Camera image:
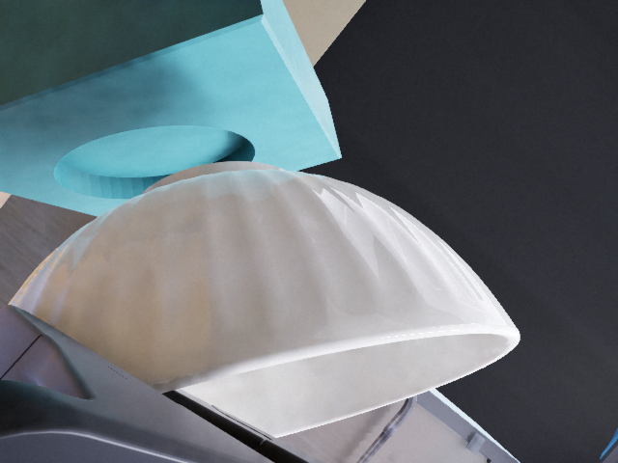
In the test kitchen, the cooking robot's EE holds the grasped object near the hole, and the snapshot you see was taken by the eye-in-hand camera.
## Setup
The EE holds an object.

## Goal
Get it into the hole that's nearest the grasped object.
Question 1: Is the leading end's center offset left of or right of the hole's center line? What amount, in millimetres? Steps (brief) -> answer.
Leading end at (220,213), hole at (160,168)
Gap along the axis ≈ 35.0 mm
Pushed straight in, it lands at (200,113)
Its miss has a component of 48.7 px right
Scale that way ≈ 2.73 px/mm
Offset = 48.7 / 2.73 = 17.8 mm
Answer: Right, 17.8 mm

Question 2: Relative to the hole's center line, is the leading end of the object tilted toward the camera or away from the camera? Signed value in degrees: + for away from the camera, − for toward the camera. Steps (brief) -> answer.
If it were straight, the object would be seen about 76° from end-on
It's seen about 61° from end-on
Its rear end leans 76 - 61 = 15° toward the camera, so its leading end points away from the camera
Answer: 15

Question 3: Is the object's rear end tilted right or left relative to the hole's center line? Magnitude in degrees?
Left, 1 degree

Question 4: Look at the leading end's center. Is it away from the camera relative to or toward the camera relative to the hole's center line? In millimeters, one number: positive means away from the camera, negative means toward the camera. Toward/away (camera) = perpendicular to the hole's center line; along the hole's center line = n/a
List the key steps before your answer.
Leading end at (220,213), hole at (160,168)
Gap along the axis ≈ 35.0 mm
Pushed straight in, it lands at (200,113)
Its miss has a component of 47.9 px toward the camera
Scale that way ≈ 1.06 px/mm
Offset = 47.9 / 1.06 = 45.2 mm
Answer: -45.2
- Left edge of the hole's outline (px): (58,182)
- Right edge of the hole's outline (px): (254,154)
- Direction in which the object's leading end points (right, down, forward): [-0.24, -0.87, 0.42]
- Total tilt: 15 degrees
